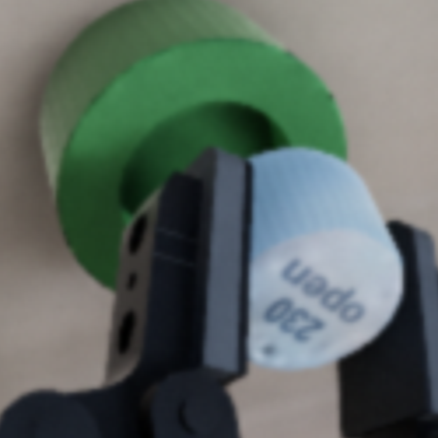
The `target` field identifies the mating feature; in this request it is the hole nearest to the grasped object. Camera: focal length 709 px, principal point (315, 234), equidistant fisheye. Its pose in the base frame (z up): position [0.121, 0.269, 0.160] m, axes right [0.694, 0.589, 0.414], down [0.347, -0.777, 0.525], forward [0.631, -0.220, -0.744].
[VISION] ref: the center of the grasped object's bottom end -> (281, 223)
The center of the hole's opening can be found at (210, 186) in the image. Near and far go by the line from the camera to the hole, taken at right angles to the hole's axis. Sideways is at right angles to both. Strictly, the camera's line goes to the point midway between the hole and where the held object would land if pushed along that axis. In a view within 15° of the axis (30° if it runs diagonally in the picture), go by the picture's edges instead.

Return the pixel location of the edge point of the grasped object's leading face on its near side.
(239, 159)
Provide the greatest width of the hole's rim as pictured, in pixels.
183
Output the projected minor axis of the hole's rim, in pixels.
152
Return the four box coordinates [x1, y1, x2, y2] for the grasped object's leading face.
[191, 145, 368, 291]
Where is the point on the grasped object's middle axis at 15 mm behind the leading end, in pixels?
(302, 277)
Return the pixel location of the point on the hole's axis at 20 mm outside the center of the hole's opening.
(242, 237)
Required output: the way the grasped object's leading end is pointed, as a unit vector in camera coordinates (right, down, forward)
[-0.27, -0.61, 0.74]
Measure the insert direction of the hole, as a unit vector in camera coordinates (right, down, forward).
[-0.41, -0.52, 0.74]
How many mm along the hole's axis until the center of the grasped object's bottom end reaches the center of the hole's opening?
22 mm
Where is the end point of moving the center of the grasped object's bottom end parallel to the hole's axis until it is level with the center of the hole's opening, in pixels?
(242, 171)
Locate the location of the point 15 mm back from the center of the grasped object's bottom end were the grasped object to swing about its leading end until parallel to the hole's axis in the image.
(314, 269)
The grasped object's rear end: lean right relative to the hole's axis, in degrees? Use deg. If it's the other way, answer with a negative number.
-10
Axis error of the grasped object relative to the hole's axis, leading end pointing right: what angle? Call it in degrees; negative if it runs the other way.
10
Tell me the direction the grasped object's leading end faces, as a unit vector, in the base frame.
[0.07, 0.16, -0.99]
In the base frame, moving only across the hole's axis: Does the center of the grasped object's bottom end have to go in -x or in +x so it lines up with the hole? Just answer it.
-x
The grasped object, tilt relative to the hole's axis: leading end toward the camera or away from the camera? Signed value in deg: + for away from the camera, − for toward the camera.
0
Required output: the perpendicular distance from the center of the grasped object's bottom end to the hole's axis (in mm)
8
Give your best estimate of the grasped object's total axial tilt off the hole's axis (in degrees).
10
